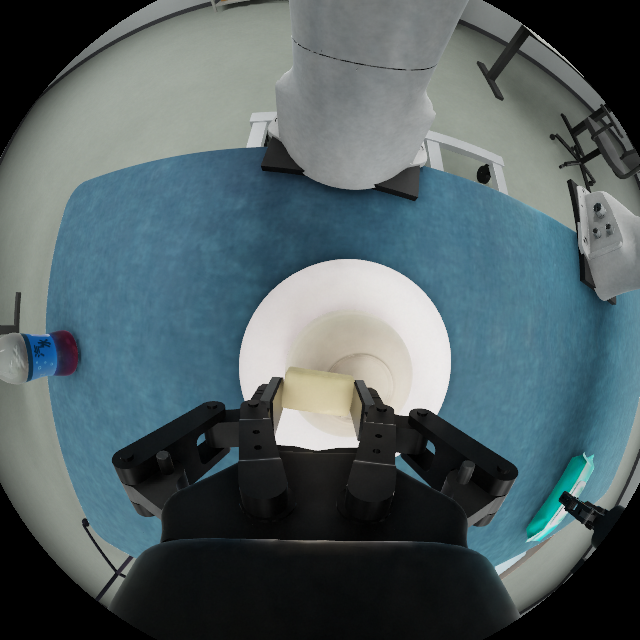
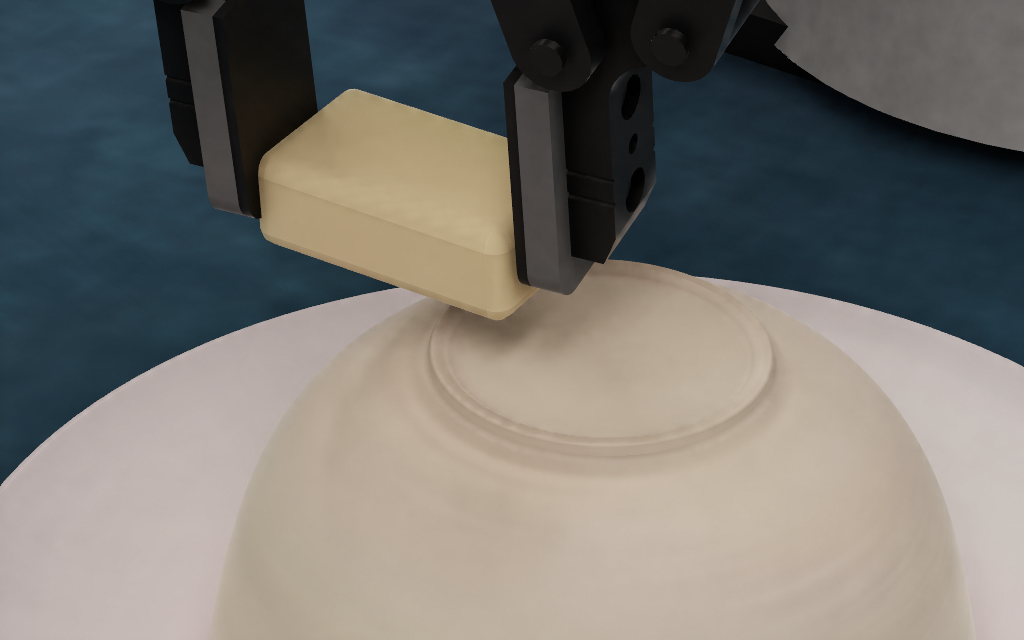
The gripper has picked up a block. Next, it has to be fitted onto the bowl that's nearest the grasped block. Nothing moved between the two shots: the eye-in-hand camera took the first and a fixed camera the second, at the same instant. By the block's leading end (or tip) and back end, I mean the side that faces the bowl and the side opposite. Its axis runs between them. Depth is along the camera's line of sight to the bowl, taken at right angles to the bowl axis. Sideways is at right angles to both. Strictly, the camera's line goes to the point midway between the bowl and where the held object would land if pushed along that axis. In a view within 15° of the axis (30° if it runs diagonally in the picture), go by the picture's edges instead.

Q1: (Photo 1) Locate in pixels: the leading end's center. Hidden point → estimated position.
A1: (317, 387)
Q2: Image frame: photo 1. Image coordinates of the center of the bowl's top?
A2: (359, 388)
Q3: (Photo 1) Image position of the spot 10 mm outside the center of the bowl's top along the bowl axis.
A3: (361, 392)
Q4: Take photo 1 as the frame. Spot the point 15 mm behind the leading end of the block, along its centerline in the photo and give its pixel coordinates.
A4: (317, 395)
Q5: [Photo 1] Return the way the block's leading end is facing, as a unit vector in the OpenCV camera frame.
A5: [-0.01, -0.06, 1.00]
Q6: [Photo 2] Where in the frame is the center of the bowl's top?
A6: (599, 353)
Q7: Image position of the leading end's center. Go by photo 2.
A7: (425, 245)
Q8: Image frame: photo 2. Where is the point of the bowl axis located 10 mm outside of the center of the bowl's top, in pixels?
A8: (601, 293)
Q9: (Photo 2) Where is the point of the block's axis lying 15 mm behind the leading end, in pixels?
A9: (421, 159)
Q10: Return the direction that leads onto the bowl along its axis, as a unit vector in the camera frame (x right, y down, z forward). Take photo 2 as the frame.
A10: [-0.01, 0.84, 0.54]
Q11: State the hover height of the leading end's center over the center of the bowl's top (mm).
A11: 8.6 mm
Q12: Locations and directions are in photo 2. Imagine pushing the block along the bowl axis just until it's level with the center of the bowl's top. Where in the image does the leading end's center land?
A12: (425, 296)
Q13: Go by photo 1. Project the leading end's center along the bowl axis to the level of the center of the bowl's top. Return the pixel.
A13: (317, 384)
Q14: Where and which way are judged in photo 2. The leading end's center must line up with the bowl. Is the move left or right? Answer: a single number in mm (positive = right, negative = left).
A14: 25.2
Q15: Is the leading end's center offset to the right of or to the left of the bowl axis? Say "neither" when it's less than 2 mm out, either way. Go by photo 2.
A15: left
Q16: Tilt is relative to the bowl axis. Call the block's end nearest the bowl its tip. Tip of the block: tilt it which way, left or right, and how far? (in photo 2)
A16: 2° to the left
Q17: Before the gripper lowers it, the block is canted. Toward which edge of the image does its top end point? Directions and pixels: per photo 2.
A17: Left
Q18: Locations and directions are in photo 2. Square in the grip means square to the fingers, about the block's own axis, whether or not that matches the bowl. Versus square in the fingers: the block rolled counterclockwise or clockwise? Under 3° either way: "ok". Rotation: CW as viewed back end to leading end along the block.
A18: clockwise
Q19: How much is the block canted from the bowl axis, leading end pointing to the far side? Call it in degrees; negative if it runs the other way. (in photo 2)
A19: 4
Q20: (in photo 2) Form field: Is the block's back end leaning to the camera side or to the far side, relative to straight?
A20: The back end leans 4° to the camera side.
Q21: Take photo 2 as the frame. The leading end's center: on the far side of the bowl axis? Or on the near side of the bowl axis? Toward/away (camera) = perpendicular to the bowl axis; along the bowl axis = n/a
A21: far side
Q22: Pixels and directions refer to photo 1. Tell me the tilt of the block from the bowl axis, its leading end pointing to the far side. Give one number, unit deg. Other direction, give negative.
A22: -4
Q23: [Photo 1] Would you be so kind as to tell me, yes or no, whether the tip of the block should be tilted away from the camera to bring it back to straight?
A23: Yes
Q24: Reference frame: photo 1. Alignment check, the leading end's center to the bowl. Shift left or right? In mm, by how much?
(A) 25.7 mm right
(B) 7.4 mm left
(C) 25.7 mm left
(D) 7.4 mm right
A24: A
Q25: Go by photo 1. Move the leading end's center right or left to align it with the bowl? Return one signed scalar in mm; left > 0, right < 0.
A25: -25.7
